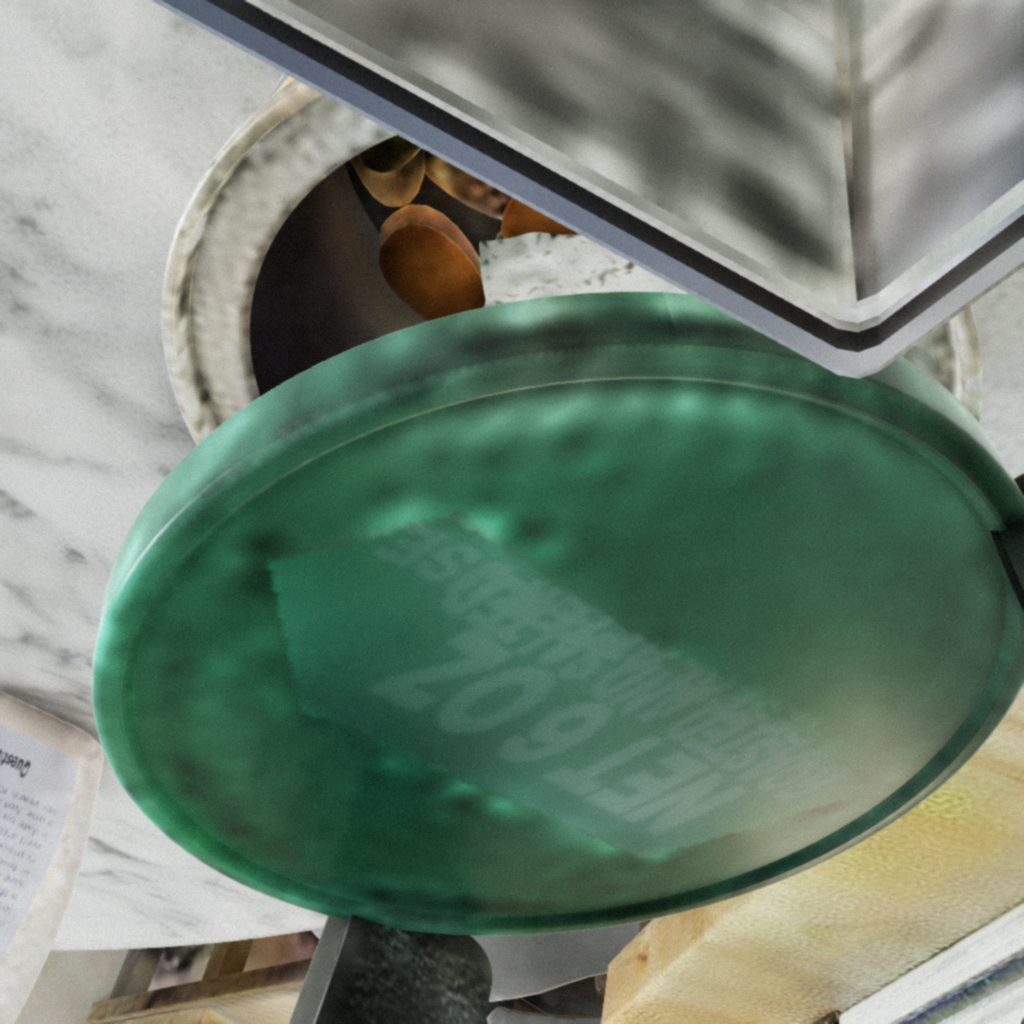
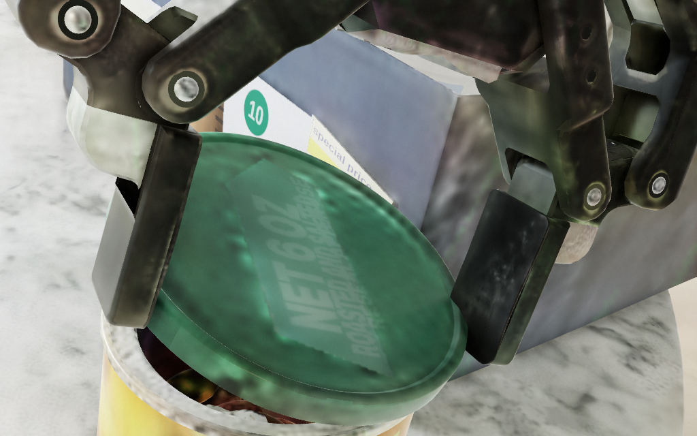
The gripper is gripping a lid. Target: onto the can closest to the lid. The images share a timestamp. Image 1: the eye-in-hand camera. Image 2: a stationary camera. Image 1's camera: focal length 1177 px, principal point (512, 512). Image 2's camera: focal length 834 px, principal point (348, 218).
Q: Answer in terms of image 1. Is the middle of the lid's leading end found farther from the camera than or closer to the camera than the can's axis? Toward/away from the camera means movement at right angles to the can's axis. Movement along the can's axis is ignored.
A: farther

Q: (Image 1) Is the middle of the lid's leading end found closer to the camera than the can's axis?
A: no

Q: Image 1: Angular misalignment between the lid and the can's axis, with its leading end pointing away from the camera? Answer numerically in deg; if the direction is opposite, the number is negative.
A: 3

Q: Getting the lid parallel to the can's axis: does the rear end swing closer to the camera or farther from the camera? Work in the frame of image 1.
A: farther

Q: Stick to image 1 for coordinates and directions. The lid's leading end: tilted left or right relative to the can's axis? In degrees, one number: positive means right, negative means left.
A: -15

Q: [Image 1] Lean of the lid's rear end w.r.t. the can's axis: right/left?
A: right
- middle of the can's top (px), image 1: (549, 427)
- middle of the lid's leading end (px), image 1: (570, 665)
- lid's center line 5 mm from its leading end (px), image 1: (577, 707)
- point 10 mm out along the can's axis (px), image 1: (533, 494)
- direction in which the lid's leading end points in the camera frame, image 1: [-0.10, -0.71, 0.70]
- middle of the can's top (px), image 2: (273, 319)
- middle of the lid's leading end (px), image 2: (291, 271)
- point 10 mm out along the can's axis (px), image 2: (279, 288)
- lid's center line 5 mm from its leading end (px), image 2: (300, 255)
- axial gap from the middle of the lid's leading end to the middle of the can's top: 23.1 mm
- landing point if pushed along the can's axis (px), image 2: (275, 348)
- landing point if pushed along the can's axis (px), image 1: (599, 497)

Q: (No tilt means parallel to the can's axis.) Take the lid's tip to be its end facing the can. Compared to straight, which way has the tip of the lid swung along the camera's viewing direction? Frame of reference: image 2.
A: Away from the camera

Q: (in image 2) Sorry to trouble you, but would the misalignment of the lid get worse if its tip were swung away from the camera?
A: Yes
